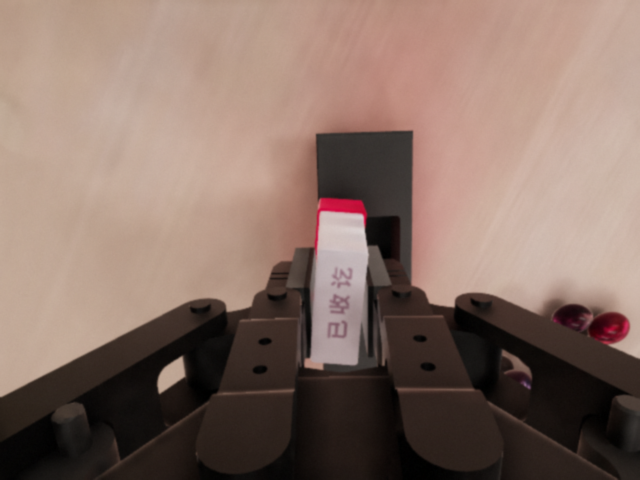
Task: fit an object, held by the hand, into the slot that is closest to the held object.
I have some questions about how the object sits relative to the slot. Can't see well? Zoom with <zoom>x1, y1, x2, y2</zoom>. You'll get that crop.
<zoom>230, 110, 440, 320</zoom>
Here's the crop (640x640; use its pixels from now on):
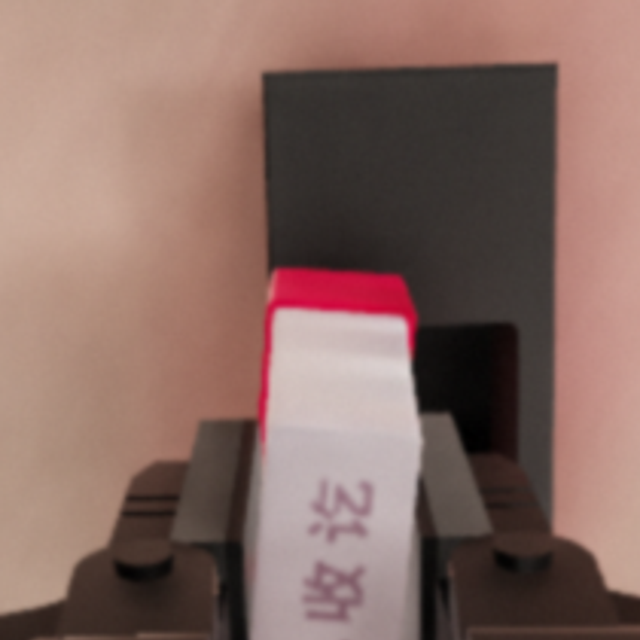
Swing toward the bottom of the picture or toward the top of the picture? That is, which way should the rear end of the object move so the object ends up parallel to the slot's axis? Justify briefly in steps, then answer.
Leading end at (325, 409)
50 mm back along its center line: (330, 549)
If it were straight, that would be at (332, 511)
The difference has a component of 39.3 px toward the bottom of the picture
At about 9.75 px/mm, that's 39.3 / 9.75 = 4.0 mm
Its rear end leans asin(4.0 / 50) = 5° that way, so its leading end points toward the top of the picture
Answer: up
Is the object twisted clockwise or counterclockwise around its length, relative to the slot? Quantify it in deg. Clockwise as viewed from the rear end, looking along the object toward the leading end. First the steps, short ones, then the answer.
Across its leading end, its midline runs from (261, 404) to (390, 414)
Matched to the slot, that would run from (261, 410) to (390, 407)
So it's rolled about 6° clockwise
Answer: clockwise, 6 degrees
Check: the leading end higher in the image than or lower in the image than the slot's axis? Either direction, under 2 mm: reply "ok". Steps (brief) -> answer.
Leading end at (325, 409), slot at (446, 469)
Gap along the axis ≈ 3.4 mm
Pushed straight in, it lands at (325, 404)
Its miss has a component of 63.9 px toward the top of the picture
Scale that way ≈ 7.11 px/mm
Offset = 63.9 / 7.11 = 9.0 mm
Answer: higher
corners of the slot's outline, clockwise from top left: (373, 326), (518, 322), (517, 606), (377, 609)
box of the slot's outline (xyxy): [373, 322, 518, 609]
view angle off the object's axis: 16 degrees
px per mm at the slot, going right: 7.3
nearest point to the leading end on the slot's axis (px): (449, 475)
